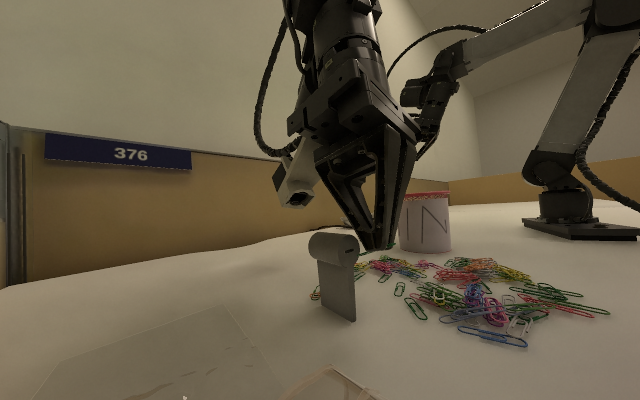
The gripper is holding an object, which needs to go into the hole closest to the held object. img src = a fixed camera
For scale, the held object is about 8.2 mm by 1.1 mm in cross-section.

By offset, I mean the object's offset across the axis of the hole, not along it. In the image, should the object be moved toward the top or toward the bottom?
Top
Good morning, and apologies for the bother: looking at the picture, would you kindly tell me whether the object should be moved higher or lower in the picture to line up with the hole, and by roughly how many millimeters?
Higher, by 2.3 mm
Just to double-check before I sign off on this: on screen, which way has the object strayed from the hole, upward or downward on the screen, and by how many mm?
Downward, 2.3 mm
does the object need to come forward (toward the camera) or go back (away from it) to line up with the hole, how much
forward, 6.5 mm
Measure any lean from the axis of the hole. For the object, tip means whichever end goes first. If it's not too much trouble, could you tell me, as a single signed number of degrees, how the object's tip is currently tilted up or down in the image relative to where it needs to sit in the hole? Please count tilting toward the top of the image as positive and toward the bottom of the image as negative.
-23.1°
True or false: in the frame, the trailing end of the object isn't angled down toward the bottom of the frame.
True
